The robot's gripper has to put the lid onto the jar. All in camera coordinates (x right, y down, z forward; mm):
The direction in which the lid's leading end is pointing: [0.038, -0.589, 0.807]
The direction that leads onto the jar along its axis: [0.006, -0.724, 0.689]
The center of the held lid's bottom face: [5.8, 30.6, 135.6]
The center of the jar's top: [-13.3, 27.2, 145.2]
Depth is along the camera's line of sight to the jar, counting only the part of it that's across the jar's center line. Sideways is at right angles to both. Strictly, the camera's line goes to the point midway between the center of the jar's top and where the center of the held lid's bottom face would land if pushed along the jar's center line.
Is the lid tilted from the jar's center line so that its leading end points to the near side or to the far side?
far side
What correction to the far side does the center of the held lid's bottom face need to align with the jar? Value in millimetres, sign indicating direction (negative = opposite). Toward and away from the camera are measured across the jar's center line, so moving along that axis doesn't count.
+5.3
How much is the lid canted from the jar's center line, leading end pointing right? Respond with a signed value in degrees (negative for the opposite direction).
+2
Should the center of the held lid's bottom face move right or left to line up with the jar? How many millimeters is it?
left, 19.0 mm
